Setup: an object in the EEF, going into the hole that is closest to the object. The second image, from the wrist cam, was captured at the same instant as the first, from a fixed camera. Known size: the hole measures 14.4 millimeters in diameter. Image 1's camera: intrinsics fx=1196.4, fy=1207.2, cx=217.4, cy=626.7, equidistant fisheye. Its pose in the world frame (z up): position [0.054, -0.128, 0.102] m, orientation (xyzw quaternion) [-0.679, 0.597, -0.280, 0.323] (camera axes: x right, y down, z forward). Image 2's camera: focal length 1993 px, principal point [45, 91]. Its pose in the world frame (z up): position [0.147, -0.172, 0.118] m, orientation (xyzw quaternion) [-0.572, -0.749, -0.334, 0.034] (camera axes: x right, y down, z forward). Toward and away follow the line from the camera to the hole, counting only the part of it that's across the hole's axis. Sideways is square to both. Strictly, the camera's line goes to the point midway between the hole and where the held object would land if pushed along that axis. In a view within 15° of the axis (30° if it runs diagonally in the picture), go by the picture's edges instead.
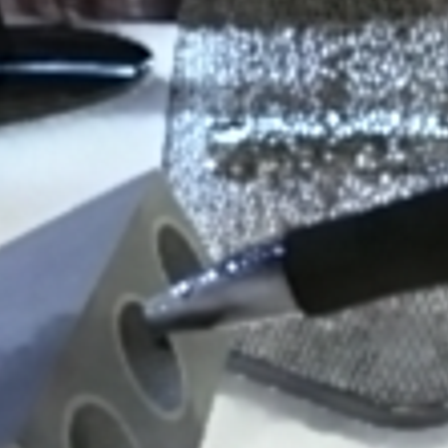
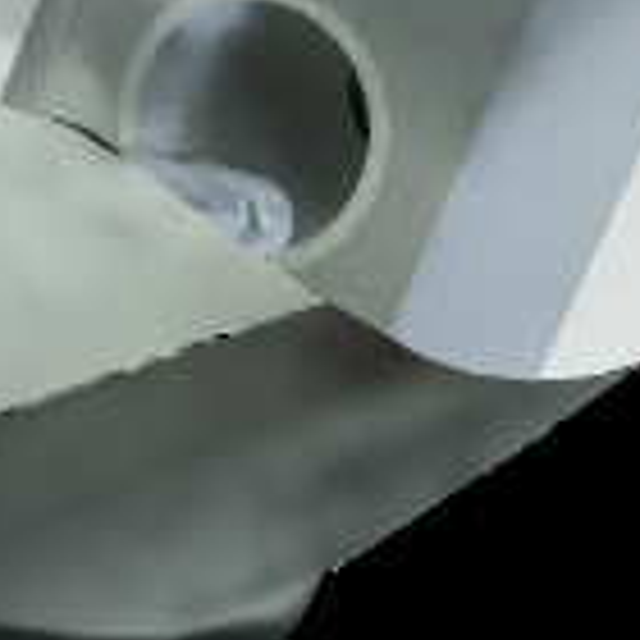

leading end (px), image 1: [152, 318]
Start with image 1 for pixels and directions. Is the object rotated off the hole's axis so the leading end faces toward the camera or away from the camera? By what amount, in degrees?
1 degree toward
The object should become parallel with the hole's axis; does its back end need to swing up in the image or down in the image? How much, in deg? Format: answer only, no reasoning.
7 degrees up
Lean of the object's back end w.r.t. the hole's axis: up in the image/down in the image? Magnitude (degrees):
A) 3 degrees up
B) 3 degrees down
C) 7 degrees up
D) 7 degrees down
D
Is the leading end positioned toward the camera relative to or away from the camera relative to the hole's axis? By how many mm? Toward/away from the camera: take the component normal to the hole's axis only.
3 mm away
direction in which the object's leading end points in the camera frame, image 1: [-0.91, 0.17, 0.38]
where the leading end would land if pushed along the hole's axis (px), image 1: [146, 320]
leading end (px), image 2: [259, 216]
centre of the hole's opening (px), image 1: [151, 356]
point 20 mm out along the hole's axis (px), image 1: [298, 294]
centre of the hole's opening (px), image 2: [248, 126]
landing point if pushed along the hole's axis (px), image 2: [265, 214]
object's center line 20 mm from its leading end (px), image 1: [304, 273]
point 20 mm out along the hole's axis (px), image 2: [71, 160]
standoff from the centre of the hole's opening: 1 mm
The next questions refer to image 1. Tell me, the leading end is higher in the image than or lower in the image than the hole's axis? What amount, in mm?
4 mm higher
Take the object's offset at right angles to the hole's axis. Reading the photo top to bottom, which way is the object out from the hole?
Toward the top
